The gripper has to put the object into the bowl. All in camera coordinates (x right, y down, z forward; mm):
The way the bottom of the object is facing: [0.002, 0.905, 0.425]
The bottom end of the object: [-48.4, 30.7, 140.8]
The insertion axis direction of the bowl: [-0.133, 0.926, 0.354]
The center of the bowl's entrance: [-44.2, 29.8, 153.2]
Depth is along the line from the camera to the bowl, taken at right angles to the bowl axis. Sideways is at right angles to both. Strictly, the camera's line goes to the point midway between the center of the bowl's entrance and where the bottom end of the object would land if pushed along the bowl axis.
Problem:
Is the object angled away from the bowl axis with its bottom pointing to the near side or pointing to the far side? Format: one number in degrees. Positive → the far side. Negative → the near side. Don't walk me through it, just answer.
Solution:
2

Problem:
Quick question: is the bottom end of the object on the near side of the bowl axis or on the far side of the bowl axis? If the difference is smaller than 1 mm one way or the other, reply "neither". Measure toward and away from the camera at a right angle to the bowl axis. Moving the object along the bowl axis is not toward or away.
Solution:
Near side

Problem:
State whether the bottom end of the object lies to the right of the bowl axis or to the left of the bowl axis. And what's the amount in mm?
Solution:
8 mm left

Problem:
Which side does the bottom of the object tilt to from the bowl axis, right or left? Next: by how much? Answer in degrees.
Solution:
9° right
